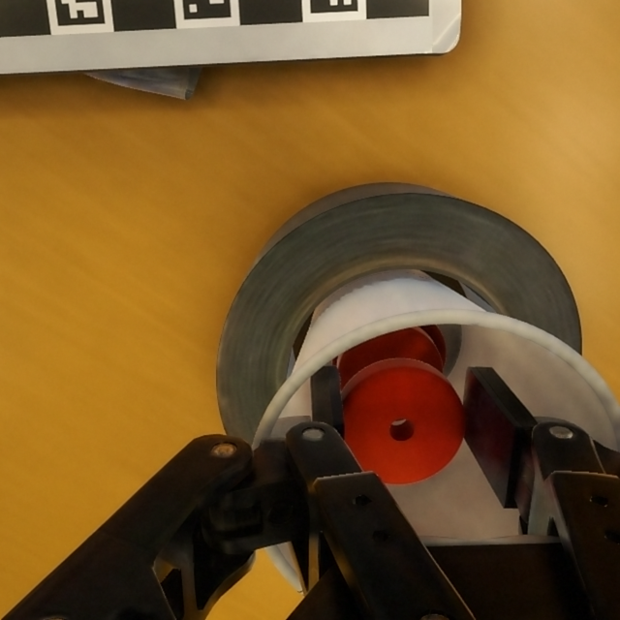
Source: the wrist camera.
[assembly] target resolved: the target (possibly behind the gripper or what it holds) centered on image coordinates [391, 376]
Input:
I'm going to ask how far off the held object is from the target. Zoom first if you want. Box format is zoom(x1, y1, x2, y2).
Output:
zoom(280, 290, 500, 510)
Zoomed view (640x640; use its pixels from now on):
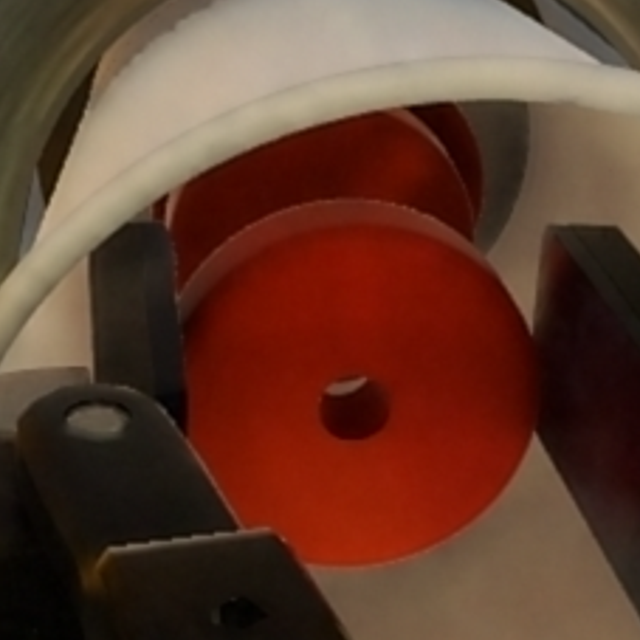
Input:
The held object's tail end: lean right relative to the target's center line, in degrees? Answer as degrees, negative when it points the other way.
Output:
1
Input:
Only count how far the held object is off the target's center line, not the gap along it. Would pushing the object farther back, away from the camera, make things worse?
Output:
No
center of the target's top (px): [323, 253]
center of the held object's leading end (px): [338, 362]
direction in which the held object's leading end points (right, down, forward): [-0.02, -0.28, 0.96]
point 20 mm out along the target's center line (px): [348, 329]
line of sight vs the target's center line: 26°
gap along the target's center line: 29.9 mm
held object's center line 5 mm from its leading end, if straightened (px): [345, 386]
